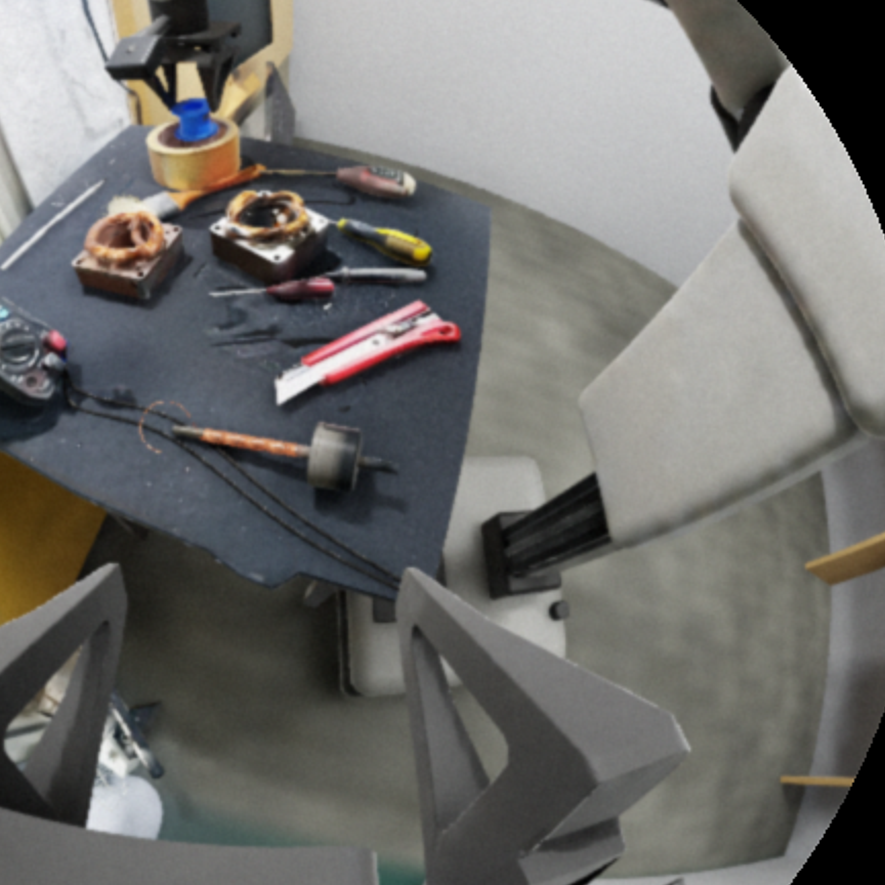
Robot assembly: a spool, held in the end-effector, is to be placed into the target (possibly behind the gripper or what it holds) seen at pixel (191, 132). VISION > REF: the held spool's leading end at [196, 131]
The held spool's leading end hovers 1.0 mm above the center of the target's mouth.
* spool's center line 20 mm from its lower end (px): [194, 116]
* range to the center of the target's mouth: 58.5 cm
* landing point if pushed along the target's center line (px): [196, 131]
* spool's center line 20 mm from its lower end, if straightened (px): [194, 116]

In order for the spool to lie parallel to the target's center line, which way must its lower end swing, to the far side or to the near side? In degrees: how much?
0°

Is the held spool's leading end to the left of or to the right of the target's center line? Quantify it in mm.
Can't tell exactly from this view: somewhere between 0.0 mm and 10.0 mm right. I'd look again from closer, or from another side.

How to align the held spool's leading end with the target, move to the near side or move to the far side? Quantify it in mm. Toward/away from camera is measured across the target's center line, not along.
Can't tell exactly from this view: somewhere between 13.0 mm to the near side and 10.0 mm to the far side. I'd look again from closer, or from another side.
